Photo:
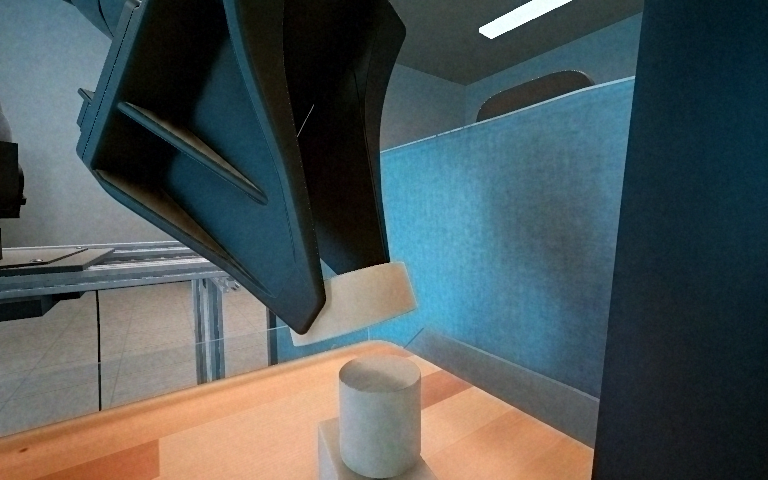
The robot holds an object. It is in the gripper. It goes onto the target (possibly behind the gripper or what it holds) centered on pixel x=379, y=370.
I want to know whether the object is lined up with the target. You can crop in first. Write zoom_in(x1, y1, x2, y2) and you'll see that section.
zoom_in(270, 230, 500, 460)
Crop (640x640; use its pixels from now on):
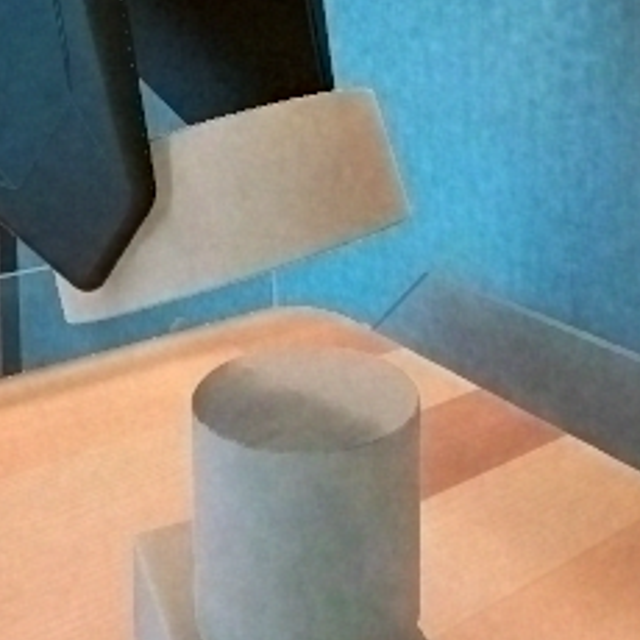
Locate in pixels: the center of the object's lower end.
x=244, y=266
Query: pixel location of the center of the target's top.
x=305, y=391
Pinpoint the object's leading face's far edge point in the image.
x=259, y=253
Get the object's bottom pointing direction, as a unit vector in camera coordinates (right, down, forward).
[0.29, 0.94, -0.17]
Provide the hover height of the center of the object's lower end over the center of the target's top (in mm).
19.4
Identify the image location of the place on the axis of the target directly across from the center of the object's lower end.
x=304, y=241
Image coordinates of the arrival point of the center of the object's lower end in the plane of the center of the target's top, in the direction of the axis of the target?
x=246, y=430
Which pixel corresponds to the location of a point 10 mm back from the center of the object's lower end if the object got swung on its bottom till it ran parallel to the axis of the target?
x=242, y=180
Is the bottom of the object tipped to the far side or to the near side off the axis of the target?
Near side
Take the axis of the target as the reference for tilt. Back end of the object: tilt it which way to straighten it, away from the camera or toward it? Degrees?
Toward the camera, 15°
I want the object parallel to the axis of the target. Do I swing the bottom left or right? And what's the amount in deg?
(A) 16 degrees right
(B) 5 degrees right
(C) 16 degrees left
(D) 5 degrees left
C
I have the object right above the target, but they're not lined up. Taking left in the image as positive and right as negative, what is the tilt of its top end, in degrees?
16°
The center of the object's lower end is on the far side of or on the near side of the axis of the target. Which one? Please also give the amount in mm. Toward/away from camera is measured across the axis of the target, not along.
9.2 mm to the near side
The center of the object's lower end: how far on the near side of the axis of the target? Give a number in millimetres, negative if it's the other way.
9.2
